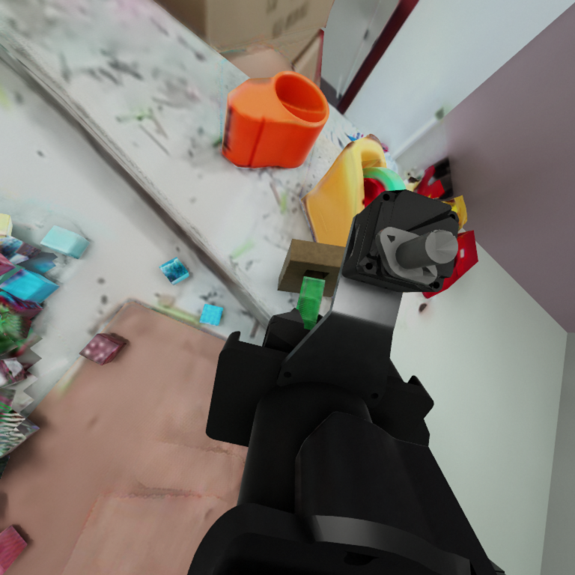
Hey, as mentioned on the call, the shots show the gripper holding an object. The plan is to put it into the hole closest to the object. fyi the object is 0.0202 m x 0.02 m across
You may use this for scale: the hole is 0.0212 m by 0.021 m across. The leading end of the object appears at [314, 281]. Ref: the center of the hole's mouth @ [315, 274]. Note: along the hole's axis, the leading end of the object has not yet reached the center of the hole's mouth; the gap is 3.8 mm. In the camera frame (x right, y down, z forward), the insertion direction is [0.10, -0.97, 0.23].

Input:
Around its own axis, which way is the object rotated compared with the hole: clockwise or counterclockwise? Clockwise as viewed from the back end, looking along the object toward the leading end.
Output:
Counterclockwise
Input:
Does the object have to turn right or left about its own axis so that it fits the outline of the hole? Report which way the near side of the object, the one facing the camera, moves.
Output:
Right
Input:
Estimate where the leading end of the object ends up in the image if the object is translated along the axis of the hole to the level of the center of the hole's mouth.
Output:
[314, 277]
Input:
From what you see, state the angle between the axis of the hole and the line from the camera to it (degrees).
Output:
72
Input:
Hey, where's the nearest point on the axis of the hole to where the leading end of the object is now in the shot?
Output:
[315, 278]
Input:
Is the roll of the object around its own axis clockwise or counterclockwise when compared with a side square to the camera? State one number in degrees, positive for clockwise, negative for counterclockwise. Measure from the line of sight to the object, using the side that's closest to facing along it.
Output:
-5
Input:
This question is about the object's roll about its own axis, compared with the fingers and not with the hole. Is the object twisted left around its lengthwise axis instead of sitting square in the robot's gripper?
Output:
Yes
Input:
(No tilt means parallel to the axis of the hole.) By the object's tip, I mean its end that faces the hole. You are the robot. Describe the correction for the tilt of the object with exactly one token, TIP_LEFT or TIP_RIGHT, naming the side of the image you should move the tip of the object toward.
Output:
TIP_LEFT
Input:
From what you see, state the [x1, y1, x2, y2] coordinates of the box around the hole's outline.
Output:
[302, 269, 330, 279]
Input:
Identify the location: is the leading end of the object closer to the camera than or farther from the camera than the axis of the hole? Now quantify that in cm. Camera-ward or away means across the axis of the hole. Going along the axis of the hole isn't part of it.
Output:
Can't tell exactly from this view: probably between 0.50 cm farther and 1.80 cm farther. A closer look or another angle would help.
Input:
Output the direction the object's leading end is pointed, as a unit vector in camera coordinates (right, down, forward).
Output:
[0.24, -0.94, 0.23]
